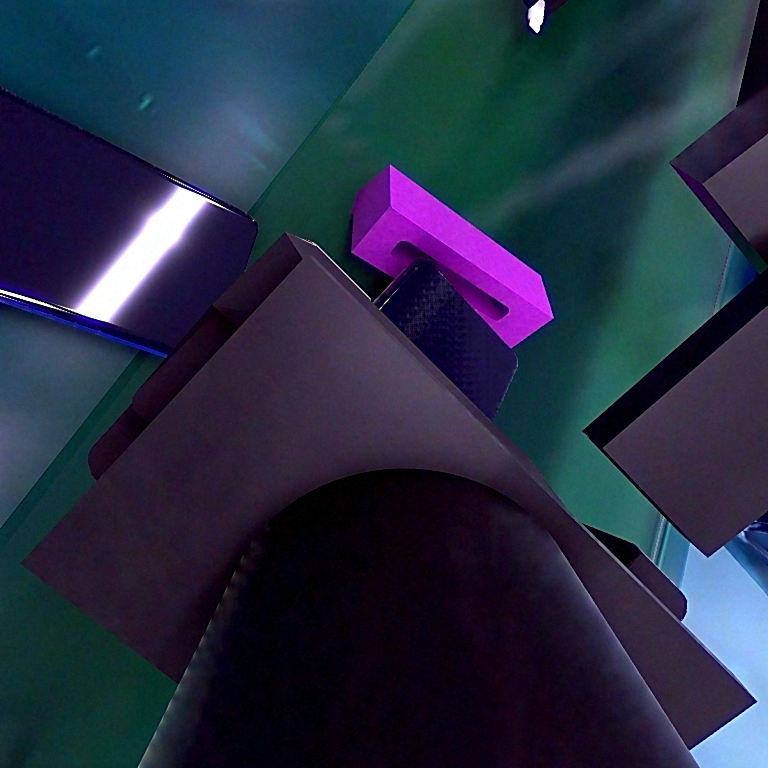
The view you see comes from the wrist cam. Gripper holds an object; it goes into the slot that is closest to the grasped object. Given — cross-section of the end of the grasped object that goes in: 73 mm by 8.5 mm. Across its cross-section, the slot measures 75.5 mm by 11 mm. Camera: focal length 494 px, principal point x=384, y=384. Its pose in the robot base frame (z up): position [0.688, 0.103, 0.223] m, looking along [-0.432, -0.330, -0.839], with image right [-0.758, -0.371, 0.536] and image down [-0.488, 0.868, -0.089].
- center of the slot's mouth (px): x=453, y=283
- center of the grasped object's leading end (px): x=468, y=310
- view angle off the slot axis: 40 deg
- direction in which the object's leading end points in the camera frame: [0.44, -0.59, 0.67]
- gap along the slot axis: 18.1 mm
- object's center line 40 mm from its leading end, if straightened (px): x=478, y=373
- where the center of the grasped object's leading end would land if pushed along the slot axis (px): x=464, y=286

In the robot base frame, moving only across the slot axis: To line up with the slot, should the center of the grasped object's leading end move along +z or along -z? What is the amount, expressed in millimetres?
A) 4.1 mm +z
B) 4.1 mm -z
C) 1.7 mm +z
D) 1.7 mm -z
D

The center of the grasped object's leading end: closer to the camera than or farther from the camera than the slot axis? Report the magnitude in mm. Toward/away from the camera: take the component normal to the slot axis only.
farther, 3.2 mm

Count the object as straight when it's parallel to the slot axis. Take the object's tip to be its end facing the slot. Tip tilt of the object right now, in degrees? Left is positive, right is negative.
-23°

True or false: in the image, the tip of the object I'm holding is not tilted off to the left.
True

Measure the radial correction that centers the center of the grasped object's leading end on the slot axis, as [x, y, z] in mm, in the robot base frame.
[5.5, 1.6, -1.7]

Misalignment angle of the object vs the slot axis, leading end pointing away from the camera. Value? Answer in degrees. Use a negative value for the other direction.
+16

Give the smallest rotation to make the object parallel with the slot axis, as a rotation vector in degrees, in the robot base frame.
[10, -11, 24]

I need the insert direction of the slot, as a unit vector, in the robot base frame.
[0.11, -0.88, -0.46]

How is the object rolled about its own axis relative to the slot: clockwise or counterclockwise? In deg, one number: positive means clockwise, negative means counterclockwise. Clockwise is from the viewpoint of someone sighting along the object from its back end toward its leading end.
0
